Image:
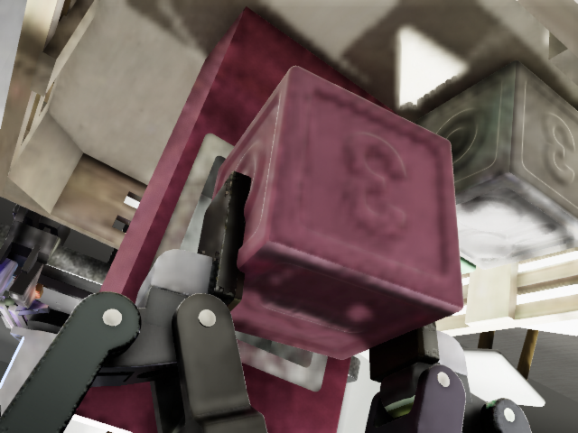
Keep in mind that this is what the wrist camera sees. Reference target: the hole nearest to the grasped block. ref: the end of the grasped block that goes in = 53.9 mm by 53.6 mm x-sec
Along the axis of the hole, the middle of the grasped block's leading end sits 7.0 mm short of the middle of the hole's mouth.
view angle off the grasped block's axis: 35.3°
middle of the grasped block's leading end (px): [277, 262]
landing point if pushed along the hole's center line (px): [266, 267]
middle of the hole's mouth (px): [262, 259]
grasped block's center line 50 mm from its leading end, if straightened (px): [379, 219]
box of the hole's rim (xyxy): [157, 153, 342, 369]

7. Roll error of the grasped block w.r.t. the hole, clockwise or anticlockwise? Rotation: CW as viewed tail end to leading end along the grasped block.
anticlockwise
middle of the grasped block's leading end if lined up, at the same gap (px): [272, 255]
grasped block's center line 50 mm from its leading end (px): [366, 190]

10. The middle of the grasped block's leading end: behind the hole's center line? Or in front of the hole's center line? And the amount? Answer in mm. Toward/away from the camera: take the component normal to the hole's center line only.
0 mm

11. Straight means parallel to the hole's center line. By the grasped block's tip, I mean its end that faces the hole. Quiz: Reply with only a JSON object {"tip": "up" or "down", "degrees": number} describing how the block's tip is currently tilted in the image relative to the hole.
{"tip": "down", "degrees": 9.3}

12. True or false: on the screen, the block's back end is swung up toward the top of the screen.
True
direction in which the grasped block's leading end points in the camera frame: [-0.47, 0.43, 0.77]
